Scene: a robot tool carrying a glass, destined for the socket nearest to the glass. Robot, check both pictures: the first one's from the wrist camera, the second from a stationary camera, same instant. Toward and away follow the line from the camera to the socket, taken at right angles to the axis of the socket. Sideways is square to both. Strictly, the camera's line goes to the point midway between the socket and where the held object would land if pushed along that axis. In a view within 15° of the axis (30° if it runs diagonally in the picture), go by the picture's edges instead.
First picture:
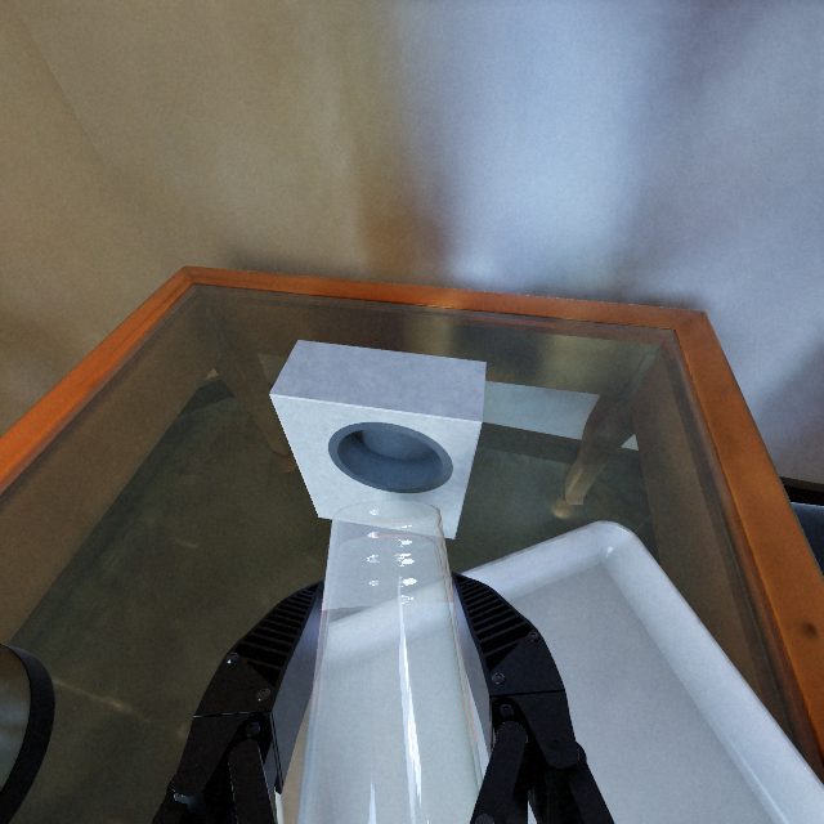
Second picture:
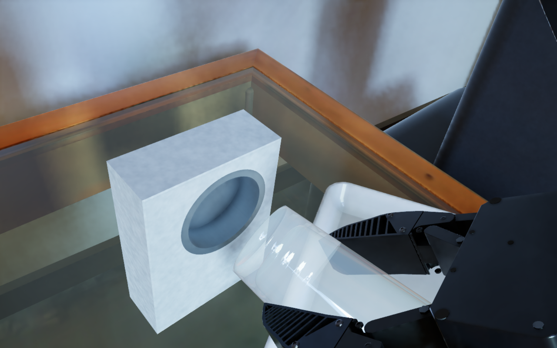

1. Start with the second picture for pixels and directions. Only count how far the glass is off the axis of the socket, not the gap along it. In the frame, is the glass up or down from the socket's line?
It's up from the line in the frame.
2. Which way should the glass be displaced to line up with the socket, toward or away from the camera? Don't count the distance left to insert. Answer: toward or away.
toward
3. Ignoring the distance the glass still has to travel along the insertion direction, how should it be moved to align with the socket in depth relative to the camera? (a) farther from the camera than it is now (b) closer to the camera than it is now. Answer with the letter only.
b
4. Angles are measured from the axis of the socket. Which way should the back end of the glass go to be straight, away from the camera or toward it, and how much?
Toward the camera, 17 degrees.
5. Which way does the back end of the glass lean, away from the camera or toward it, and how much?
Away from the camera, 17 degrees.
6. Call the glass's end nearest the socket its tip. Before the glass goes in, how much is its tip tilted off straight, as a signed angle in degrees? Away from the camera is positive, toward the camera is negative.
-17°
